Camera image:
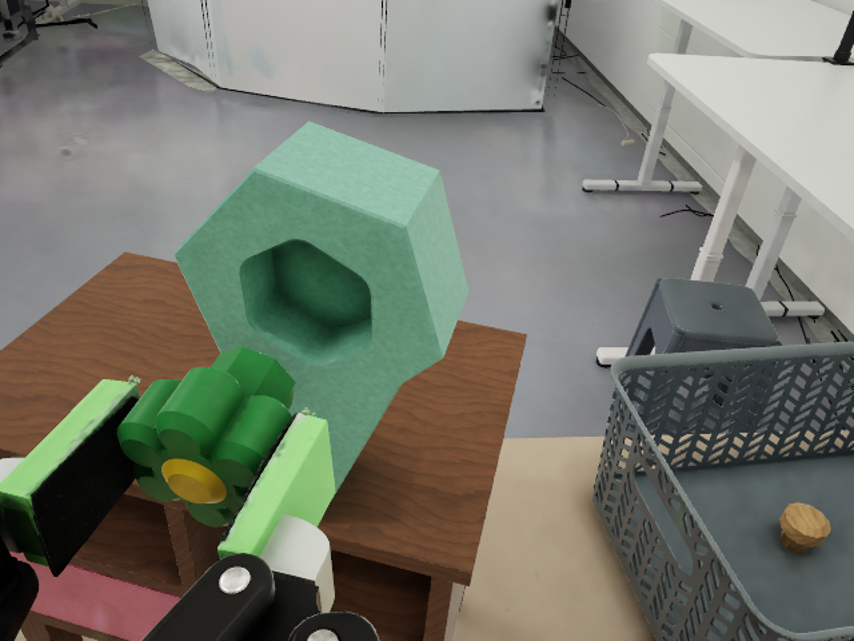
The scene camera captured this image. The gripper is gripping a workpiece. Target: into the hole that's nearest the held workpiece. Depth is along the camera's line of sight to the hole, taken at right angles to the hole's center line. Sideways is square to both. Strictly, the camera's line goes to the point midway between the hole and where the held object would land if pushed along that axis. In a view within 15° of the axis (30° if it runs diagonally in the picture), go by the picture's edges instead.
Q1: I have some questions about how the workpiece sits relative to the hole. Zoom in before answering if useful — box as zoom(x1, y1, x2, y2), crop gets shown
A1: zoom(60, 130, 510, 580)
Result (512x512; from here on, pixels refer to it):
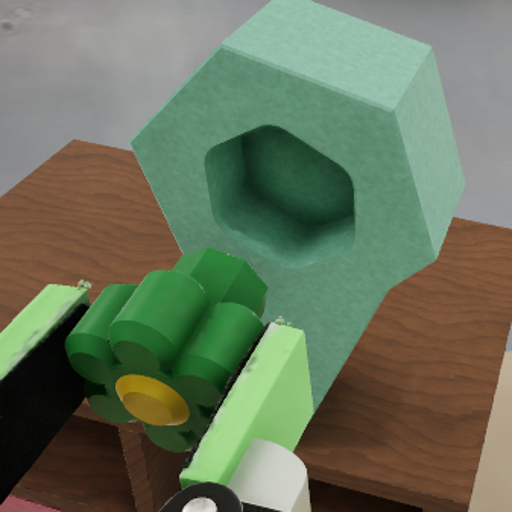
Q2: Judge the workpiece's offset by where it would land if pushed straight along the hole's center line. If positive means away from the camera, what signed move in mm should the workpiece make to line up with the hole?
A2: -1.8 mm
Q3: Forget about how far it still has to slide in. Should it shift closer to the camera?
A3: Yes
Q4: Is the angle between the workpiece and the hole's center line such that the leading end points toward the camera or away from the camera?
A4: Toward
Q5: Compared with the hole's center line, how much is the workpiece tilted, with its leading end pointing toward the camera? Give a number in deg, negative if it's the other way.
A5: 5
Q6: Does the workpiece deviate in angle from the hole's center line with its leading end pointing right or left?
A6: Left
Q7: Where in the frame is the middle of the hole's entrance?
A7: (280, 201)
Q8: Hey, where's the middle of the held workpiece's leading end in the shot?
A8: (224, 283)
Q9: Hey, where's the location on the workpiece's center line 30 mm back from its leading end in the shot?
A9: (157, 392)
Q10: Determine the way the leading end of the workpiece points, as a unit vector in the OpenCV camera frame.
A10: [0.24, -0.63, 0.74]
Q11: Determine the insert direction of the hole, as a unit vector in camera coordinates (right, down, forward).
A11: [0.25, -0.55, 0.80]
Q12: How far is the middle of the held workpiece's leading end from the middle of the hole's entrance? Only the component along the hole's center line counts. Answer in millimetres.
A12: 30.9 mm
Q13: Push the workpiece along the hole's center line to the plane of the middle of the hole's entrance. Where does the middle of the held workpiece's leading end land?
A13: (278, 206)
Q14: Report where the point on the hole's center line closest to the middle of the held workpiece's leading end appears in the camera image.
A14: (225, 277)
